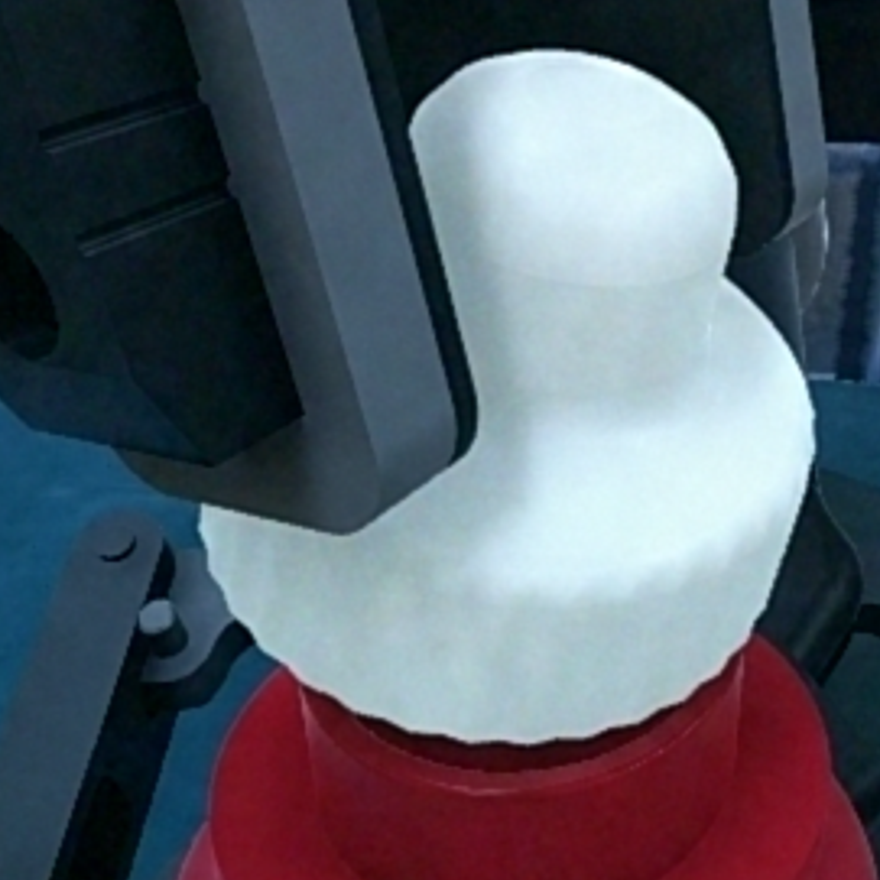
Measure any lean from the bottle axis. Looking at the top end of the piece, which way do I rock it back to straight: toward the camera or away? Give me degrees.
Away from the camera, 9°
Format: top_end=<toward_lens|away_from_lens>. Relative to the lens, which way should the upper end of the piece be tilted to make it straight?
top_end=away_from_lens
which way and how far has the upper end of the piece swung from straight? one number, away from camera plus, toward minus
-9°
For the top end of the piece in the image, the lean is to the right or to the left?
right
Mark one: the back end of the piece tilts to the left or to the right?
right
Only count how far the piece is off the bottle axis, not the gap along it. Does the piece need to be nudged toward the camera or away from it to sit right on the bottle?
Toward it
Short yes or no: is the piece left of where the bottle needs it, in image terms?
Yes
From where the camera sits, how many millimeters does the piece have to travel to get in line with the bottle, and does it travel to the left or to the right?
1 mm, to the right
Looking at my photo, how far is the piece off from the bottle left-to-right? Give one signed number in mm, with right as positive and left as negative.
-1 mm
